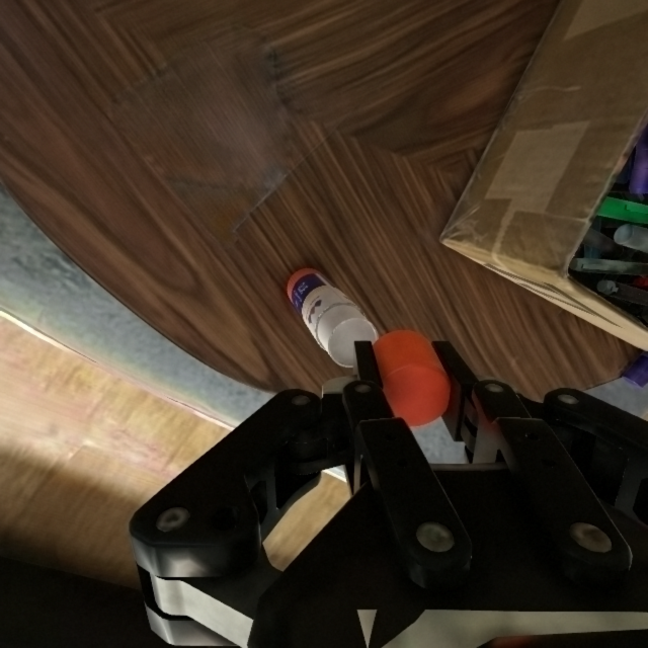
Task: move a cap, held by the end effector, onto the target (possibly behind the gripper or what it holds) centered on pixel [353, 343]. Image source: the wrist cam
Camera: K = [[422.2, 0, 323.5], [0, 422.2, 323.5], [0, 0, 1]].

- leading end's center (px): [400, 360]
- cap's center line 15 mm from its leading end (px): [408, 380]
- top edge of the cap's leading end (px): [403, 329]
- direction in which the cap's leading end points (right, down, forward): [-0.03, -0.42, 0.91]
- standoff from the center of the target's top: 25.2 mm
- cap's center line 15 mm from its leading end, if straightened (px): [417, 377]
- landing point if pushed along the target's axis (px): [377, 337]
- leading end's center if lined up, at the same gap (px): [373, 367]
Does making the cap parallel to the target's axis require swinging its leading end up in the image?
no
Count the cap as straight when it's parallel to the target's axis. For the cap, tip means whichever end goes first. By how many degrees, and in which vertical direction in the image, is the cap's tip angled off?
5° up
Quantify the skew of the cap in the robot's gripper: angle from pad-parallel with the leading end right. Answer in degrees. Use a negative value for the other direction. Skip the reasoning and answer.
-1
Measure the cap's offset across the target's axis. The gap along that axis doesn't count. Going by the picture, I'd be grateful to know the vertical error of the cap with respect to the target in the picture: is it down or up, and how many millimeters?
Up, 1.7 mm
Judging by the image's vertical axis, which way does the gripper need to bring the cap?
Down
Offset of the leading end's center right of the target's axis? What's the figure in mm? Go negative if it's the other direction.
11.1
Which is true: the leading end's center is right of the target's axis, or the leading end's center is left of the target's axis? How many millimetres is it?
right, 11.1 mm
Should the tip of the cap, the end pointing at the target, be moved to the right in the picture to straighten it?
No
